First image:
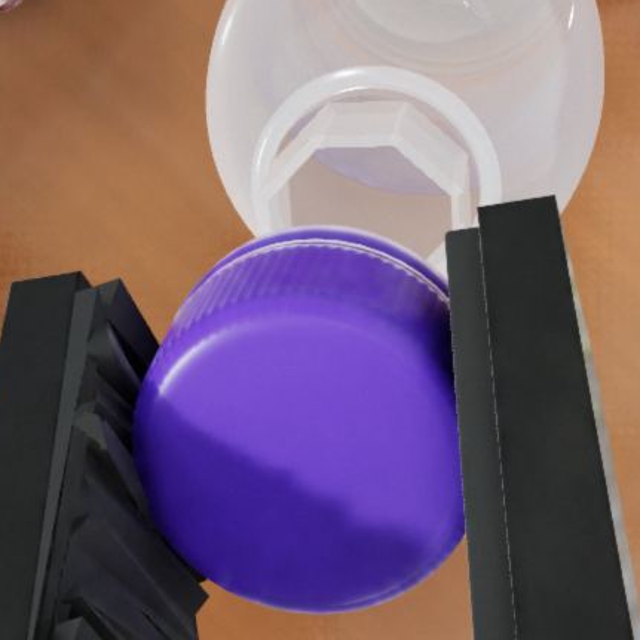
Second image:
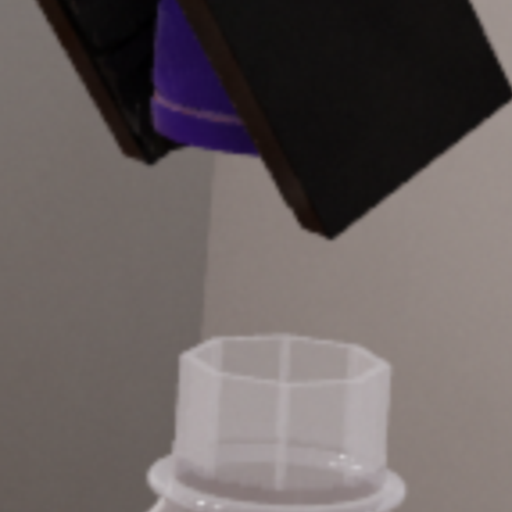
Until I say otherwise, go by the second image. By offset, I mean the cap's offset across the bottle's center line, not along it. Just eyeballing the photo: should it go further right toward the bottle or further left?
It should go further right.
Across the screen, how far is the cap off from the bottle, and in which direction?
2.8 mm to the left
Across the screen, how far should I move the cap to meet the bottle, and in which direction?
2.8 mm to the right
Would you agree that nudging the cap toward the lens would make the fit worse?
Yes
